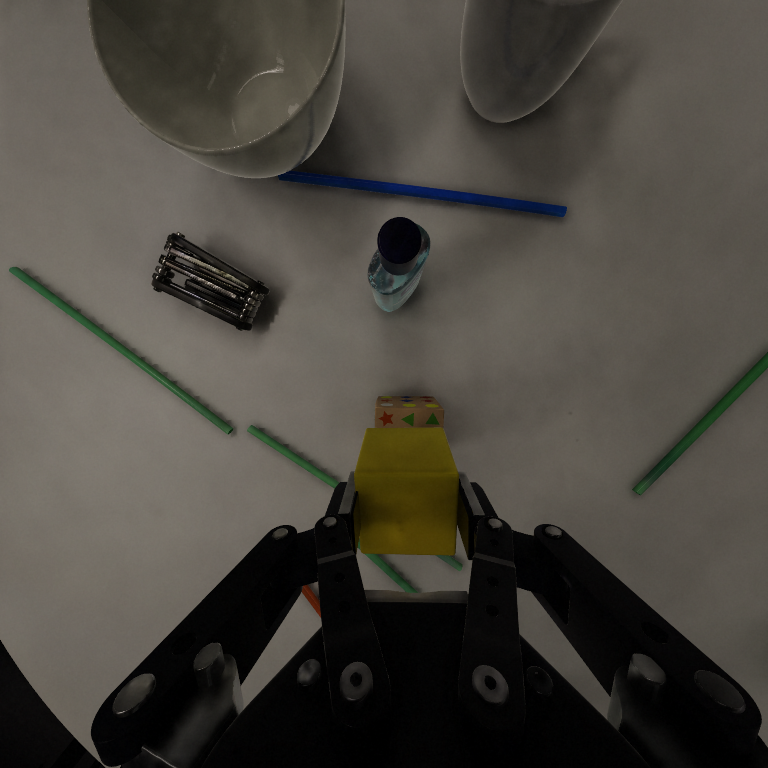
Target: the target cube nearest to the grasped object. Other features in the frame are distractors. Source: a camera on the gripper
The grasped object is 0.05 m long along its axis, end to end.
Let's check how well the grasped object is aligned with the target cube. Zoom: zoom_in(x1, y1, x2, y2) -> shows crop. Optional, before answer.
zoom_in(300, 410, 500, 610)
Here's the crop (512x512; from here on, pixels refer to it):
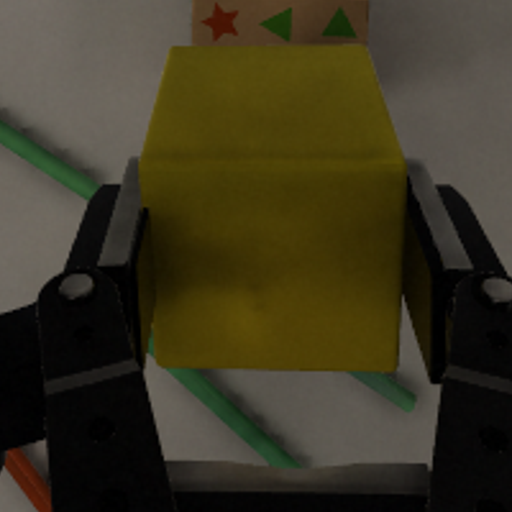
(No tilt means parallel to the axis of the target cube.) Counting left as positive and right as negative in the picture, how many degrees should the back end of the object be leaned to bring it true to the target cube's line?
-2°
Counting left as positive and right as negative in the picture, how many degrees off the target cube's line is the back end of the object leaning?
2°
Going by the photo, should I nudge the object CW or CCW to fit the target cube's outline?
Nudge it 3° CW.
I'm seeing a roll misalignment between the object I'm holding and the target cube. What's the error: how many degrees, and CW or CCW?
3° CCW
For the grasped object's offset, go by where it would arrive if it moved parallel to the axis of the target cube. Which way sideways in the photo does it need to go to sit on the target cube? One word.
right
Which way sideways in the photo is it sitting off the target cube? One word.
left
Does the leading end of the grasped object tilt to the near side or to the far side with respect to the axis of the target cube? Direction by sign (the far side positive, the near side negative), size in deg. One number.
-10
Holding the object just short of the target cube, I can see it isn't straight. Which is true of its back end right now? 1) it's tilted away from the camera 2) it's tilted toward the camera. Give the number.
1
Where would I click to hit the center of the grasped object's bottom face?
(268, 129)
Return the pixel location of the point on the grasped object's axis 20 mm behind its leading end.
(270, 178)
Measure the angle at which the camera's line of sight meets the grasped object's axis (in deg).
33
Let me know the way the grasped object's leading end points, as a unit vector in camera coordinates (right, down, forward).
[0.05, -0.30, 0.95]
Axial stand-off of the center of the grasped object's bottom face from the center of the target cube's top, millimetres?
35 mm
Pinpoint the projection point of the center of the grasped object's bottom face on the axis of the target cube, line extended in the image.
(283, 126)
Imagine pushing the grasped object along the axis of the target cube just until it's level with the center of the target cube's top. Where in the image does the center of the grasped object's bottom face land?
(264, 84)
